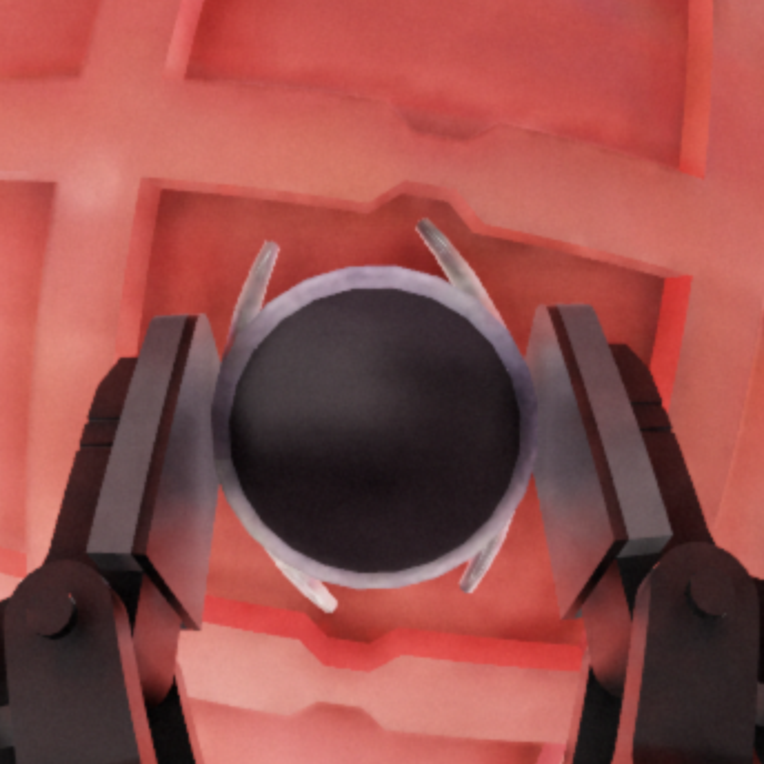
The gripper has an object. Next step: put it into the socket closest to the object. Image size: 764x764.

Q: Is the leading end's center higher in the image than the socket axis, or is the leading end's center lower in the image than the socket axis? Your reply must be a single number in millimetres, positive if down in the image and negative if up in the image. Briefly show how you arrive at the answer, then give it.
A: Leading end at [373, 422], socket at [386, 444]
Gap along the axis ≈ 1.8 mm
Pushed straight in, it lands at [373, 420]
Its miss has a component of 23.4 px up in the image
Scale that way ≈ 6.35 px/mm
Offset = 23.4 / 6.35 = 3.7 mm
Final answer: -3.7

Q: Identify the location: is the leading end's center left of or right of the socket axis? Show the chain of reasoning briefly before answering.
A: Leading end at [373, 422], socket at [386, 444]
Gap along the axis ≈ 1.8 mm
Pushed straight in, it lands at [373, 420]
Its miss has a component of 13.1 px left
Scale that way ≈ 6.46 px/mm
Offset = 13.1 / 6.46 = 2.0 mm
Final answer: Left

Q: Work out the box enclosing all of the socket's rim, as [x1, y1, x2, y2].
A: [98, 149, 697, 692]

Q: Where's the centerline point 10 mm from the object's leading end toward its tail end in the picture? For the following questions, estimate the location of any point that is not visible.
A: [375, 436]

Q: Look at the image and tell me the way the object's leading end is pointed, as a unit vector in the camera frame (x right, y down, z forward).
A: [-0.01, -0.19, 0.98]

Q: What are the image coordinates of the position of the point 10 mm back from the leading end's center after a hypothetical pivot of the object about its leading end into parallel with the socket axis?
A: [374, 435]

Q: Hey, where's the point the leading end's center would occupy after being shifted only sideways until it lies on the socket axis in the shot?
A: [387, 446]

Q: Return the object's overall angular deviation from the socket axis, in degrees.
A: 1
